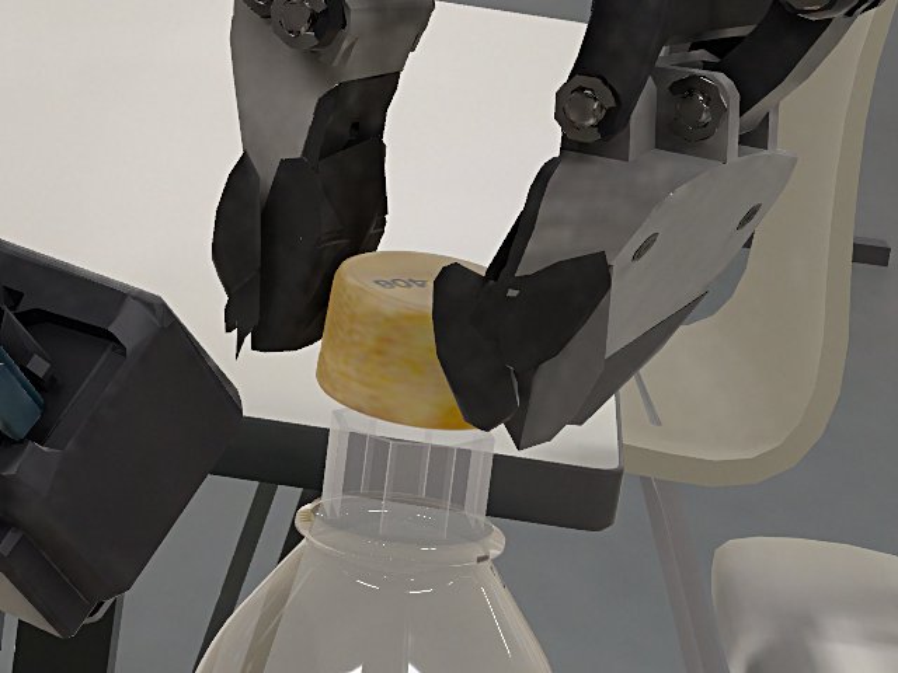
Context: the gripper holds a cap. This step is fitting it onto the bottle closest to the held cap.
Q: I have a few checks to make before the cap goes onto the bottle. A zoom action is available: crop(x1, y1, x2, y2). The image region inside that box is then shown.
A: crop(320, 260, 600, 540)
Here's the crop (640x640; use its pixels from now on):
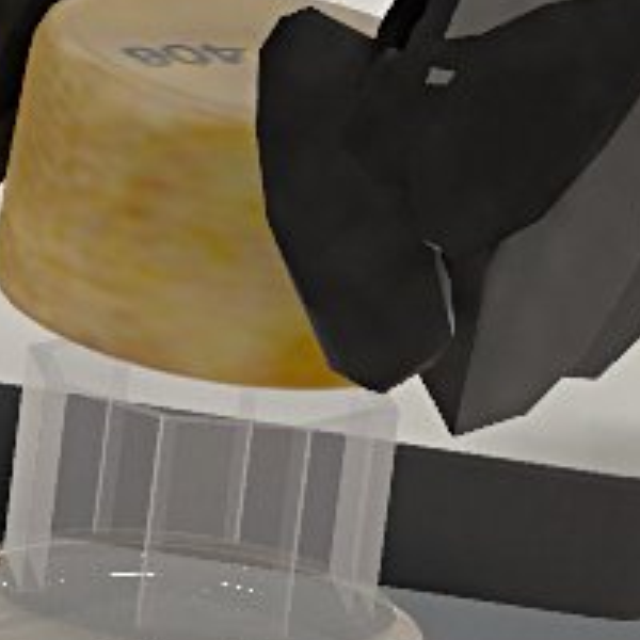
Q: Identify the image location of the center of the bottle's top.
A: [211, 376]
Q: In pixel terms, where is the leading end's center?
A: [218, 306]
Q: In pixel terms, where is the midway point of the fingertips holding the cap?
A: [215, 312]
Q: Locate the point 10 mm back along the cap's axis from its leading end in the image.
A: [244, 157]
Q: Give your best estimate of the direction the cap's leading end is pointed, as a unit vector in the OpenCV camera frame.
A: [-0.17, 0.93, 0.32]
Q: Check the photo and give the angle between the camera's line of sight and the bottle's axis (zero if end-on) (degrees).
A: 75.1 deg
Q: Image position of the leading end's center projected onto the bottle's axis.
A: [217, 326]
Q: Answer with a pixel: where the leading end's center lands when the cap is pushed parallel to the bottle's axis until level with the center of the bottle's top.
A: [211, 355]
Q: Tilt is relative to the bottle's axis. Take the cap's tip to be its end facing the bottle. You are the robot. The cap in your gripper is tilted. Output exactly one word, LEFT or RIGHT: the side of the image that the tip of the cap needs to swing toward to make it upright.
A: RIGHT
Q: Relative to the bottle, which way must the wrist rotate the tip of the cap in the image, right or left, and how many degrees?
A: Right, 2.4 degrees
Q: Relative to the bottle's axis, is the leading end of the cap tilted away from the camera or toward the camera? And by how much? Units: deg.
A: away, 5.1 deg
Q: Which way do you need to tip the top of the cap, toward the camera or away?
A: away
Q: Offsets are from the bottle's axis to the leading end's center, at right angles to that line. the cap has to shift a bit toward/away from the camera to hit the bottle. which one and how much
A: toward, 5.1 mm
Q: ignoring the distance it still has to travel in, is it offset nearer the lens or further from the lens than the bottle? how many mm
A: further from the lens, 5.1 mm
